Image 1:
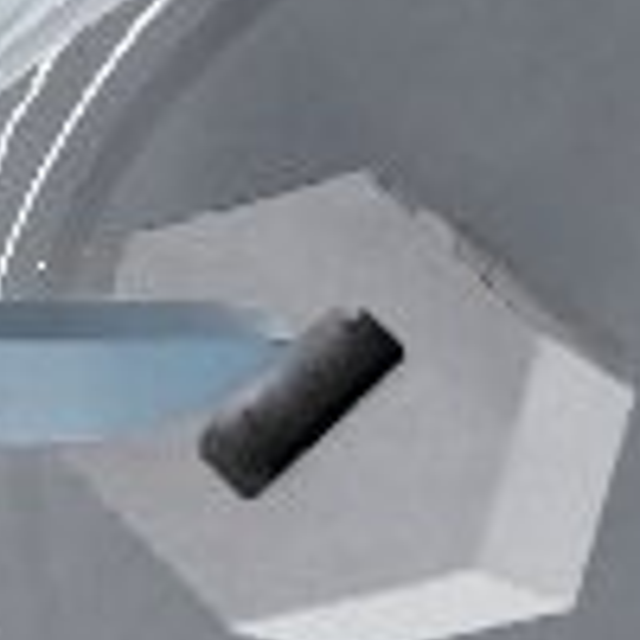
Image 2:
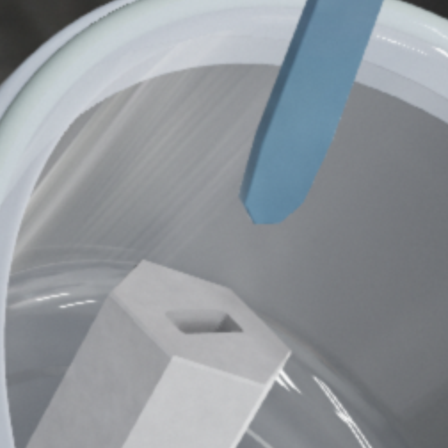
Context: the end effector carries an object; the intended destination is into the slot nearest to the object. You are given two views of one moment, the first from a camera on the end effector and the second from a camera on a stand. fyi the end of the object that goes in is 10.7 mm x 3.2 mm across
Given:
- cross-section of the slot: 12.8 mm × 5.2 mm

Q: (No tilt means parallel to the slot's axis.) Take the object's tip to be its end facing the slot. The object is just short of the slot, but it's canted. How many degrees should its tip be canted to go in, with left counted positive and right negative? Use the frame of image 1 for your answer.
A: +10°
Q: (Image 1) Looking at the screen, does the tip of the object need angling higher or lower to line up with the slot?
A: Lower
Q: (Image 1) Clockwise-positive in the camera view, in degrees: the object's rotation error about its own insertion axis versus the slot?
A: 14°
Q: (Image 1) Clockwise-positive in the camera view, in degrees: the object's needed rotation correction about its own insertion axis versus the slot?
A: -14°
